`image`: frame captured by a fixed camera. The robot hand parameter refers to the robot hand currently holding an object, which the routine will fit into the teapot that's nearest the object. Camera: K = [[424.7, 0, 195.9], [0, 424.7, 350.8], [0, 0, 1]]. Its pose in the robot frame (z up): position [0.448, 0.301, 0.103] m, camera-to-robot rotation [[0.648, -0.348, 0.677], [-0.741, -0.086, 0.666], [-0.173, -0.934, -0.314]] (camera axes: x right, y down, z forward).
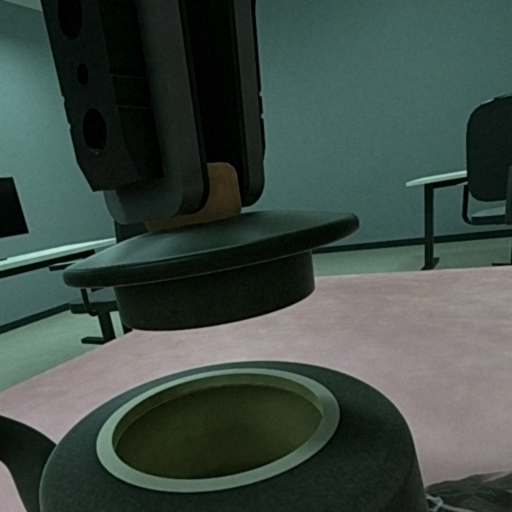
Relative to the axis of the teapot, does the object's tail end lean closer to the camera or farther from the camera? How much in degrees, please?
farther, 1°
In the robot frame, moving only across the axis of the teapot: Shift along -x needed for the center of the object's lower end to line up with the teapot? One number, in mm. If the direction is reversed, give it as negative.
2.0
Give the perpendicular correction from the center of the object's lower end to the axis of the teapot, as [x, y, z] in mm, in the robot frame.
[-2.0, 4.7, 0.0]
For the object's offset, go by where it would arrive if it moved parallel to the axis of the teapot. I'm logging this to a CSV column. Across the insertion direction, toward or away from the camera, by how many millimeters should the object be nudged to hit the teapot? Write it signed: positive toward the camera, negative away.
-1.6
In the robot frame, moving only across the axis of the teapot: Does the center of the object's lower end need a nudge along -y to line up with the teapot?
no
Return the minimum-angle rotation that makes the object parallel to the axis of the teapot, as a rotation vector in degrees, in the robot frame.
[1, 0, 0]
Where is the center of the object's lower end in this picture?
(216, 301)
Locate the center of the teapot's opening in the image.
(214, 414)
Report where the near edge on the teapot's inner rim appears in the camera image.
(222, 476)
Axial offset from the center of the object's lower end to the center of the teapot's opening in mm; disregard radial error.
27.8 mm
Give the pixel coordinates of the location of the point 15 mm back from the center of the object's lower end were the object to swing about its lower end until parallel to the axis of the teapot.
(205, 231)
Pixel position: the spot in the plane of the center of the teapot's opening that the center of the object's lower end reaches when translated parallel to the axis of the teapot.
(234, 414)
